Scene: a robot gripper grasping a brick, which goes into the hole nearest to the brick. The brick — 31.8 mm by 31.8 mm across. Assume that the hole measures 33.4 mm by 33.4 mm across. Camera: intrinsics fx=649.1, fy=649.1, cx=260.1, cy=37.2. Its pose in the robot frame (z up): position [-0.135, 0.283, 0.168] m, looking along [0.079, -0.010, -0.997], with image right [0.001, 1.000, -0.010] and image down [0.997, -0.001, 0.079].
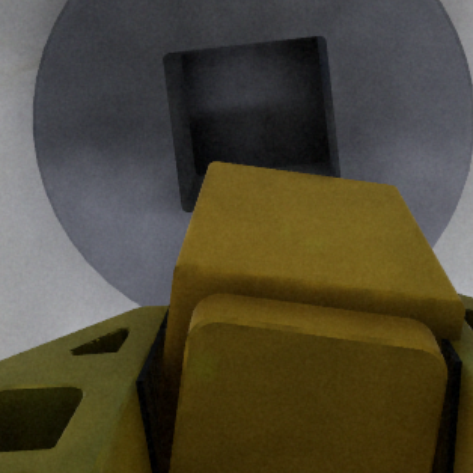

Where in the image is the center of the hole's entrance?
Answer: (253, 125)
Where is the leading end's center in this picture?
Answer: (291, 263)
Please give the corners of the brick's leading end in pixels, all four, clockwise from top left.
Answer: (209, 159), (399, 185), (370, 364), (186, 339)
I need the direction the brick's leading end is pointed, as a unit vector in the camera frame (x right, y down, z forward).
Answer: [0.02, -0.10, 0.99]
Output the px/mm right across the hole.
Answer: 4.9
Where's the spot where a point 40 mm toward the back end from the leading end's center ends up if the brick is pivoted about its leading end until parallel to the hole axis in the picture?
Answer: (305, 423)
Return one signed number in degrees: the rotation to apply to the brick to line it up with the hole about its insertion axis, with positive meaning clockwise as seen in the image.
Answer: -14
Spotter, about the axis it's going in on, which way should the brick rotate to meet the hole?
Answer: Counterclockwise
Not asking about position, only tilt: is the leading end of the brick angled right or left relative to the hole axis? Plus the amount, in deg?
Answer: Right, 1 degree
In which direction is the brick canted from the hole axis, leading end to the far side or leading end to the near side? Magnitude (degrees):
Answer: Near side, 1 degree
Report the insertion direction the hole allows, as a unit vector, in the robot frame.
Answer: [0.00, 0.00, -1.00]
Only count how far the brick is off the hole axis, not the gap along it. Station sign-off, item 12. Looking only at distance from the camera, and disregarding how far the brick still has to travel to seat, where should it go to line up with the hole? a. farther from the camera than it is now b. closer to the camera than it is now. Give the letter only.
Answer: b
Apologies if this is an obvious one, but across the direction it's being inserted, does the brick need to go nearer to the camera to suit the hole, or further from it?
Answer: nearer
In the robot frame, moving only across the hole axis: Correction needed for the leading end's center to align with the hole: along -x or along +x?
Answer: -x
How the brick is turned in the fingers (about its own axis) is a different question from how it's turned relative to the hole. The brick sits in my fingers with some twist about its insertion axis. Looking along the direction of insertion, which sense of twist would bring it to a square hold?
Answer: Counterclockwise
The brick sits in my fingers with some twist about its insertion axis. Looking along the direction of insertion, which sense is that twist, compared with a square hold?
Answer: Clockwise
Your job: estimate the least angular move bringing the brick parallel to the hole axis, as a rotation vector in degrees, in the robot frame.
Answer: [-1, -1, 0]
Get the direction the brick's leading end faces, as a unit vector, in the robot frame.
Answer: [-0.02, 0.01, -1.00]
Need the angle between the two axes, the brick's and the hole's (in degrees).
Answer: 1 degree
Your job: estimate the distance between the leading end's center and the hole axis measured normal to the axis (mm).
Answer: 19.5 mm
